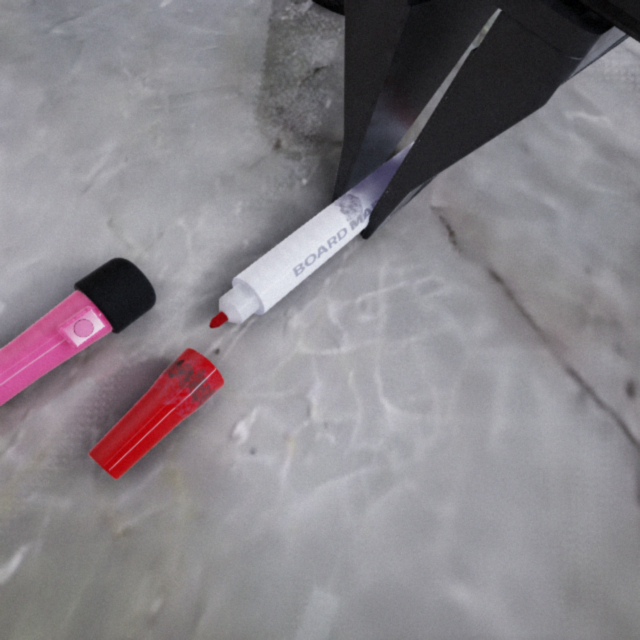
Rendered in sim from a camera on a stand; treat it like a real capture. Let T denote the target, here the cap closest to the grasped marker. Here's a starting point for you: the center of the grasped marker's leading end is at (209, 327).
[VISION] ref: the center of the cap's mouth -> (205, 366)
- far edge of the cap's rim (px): (200, 370)
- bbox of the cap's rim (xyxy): [188, 349, 222, 383]
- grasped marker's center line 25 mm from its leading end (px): (271, 278)
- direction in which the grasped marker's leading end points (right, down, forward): [-0.65, 0.60, -0.46]
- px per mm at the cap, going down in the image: 3.7
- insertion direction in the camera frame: [-0.59, 0.64, -0.48]
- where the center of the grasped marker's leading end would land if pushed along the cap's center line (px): (184, 351)
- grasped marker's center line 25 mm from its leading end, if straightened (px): (266, 275)
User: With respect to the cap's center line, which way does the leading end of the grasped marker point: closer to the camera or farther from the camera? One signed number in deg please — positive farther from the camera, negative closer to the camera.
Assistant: 1.9
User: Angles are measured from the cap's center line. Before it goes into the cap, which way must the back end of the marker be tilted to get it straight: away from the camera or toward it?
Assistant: The back end must be tilted 1.9° away from the camera.
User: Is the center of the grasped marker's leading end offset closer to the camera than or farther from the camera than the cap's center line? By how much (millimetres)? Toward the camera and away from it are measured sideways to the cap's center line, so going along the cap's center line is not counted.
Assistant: 4 mm farther
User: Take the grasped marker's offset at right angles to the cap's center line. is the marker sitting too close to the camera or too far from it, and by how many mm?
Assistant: too far from the camera, 4 mm
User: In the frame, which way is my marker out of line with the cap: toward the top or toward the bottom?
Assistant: top
